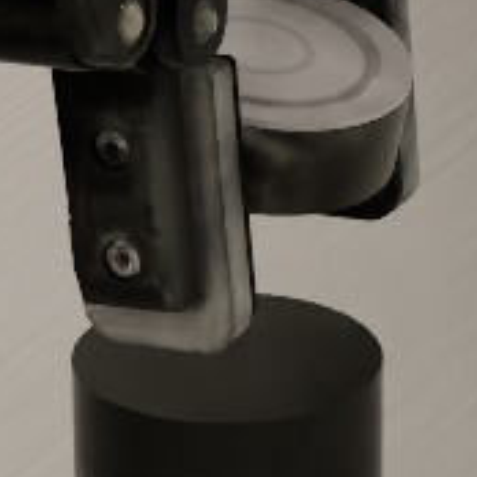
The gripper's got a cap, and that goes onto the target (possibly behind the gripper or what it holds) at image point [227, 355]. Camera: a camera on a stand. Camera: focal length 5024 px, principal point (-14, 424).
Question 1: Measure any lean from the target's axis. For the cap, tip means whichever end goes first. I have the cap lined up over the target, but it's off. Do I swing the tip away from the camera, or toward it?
Toward the camera.
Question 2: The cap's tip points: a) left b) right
a
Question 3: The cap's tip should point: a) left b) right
b
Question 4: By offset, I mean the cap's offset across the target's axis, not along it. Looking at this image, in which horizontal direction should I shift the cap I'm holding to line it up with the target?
To the left.
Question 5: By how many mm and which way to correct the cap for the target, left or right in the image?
1.6 mm left
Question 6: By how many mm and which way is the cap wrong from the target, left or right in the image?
1.6 mm right
